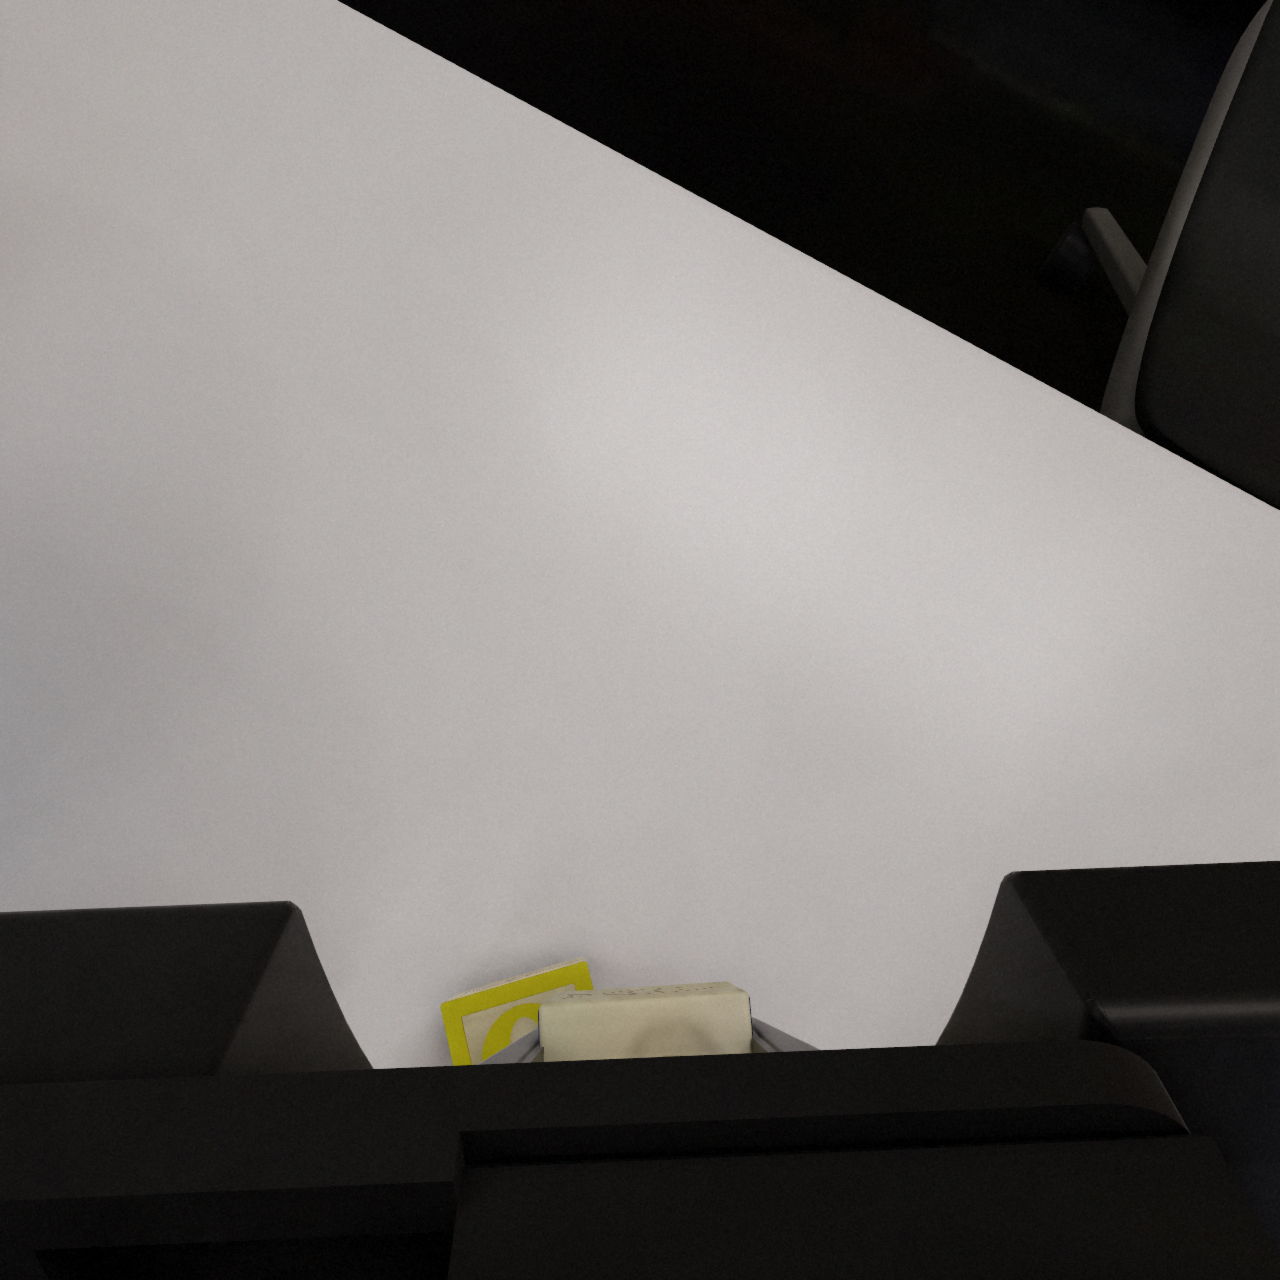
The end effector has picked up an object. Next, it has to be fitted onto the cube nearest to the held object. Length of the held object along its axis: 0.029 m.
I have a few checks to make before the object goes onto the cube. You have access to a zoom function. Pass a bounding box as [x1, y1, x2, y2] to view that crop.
[270, 590, 960, 1280]
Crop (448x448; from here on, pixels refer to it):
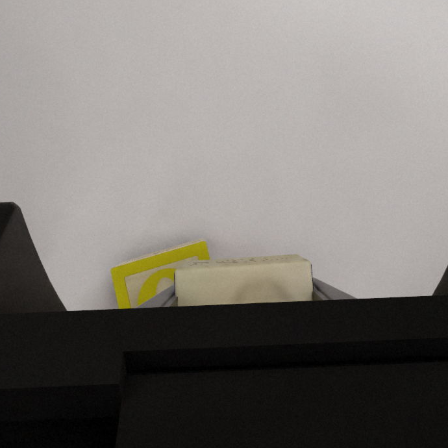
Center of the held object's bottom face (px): (245, 319)
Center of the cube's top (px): (170, 304)
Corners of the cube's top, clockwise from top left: (109, 268), (205, 240), (231, 341), (132, 373)
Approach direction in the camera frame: [-0.07, 0.27, 0.96]
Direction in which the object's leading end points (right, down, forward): [0.00, 0.28, 0.96]
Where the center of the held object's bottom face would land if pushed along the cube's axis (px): (236, 302)
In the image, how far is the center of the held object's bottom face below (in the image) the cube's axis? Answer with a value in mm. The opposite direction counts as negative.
-0.6
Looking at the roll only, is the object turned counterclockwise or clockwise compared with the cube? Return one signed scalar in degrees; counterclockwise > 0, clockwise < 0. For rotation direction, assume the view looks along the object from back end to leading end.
-12
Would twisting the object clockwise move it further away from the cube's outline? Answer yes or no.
Yes
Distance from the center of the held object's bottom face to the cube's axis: 19.6 mm
